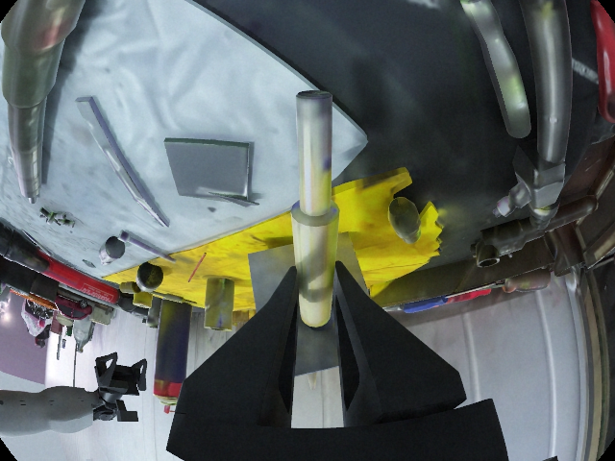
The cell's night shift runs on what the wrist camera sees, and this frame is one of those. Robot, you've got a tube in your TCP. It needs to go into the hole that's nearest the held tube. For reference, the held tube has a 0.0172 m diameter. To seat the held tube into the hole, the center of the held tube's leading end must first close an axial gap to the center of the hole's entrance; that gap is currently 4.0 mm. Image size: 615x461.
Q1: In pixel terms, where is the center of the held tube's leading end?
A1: (315, 314)
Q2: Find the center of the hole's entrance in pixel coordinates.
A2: (319, 315)
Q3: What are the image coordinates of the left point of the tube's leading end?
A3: (300, 314)
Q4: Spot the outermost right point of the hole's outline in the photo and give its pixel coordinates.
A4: (335, 315)
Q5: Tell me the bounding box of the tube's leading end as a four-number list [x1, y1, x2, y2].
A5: [300, 301, 330, 327]
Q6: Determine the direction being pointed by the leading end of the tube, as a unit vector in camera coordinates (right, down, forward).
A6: [0.02, 0.73, 0.69]
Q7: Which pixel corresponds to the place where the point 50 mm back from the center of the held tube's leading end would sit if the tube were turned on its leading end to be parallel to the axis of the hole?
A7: (313, 292)
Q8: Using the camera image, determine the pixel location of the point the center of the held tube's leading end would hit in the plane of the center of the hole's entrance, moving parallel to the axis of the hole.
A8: (315, 315)
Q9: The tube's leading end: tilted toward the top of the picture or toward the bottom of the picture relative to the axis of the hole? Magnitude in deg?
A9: down, 18.1 deg
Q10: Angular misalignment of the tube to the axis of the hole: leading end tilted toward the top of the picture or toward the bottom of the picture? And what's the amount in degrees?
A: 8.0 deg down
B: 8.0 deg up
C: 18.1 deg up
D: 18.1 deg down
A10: D
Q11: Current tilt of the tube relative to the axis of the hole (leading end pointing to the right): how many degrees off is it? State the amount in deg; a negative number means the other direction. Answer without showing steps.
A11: -1.1
